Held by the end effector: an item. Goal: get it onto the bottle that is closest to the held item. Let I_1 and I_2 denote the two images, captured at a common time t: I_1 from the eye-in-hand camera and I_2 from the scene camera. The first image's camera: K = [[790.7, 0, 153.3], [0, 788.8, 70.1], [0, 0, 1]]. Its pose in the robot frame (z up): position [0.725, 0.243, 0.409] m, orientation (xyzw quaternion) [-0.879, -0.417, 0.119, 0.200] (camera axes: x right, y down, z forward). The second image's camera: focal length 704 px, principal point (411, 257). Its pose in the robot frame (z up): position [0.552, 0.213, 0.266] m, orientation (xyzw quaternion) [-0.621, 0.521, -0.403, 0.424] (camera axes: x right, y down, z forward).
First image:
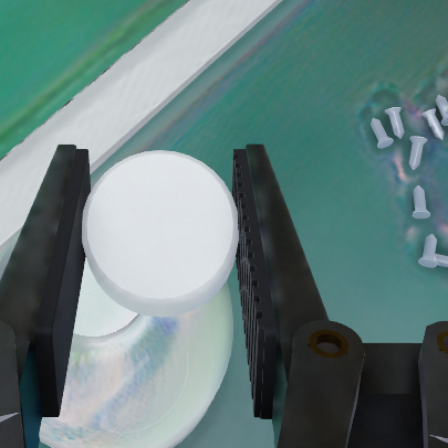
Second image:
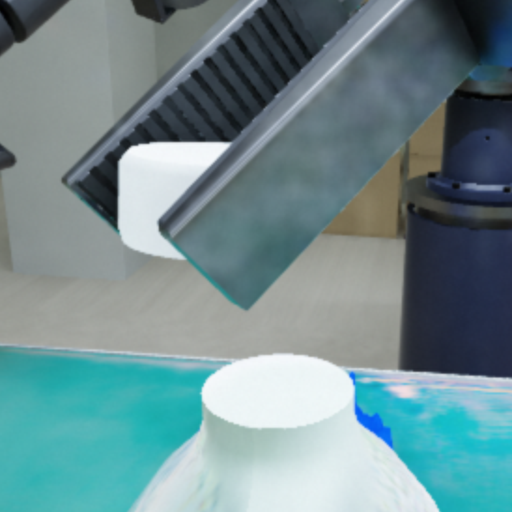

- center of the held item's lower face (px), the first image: (161, 239)
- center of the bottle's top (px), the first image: (94, 278)
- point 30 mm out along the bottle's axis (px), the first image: (80, 251)
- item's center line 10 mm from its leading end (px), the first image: (160, 230)
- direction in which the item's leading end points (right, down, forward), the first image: [0.02, 0.41, 0.91]
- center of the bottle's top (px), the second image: (279, 387)
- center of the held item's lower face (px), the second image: (214, 236)
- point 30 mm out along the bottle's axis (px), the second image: (279, 245)
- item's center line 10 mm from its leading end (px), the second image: (214, 188)
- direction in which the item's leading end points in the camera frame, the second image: [-0.08, 0.96, 0.27]
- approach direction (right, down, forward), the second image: [-0.06, 0.95, 0.31]
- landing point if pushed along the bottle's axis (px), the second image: (218, 358)
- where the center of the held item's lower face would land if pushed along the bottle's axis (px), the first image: (164, 266)

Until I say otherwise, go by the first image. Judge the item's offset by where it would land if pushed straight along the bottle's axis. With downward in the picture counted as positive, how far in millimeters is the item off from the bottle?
-3.1 mm

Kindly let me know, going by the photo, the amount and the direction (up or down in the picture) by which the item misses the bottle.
Up, 3.1 mm

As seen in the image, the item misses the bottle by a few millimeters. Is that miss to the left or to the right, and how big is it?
To the right, 18.8 mm

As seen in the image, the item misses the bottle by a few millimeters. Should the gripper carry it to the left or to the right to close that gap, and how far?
To the left, 18.8 mm

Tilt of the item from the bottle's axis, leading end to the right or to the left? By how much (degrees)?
left, 1 degree

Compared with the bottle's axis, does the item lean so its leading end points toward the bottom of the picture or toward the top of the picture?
up
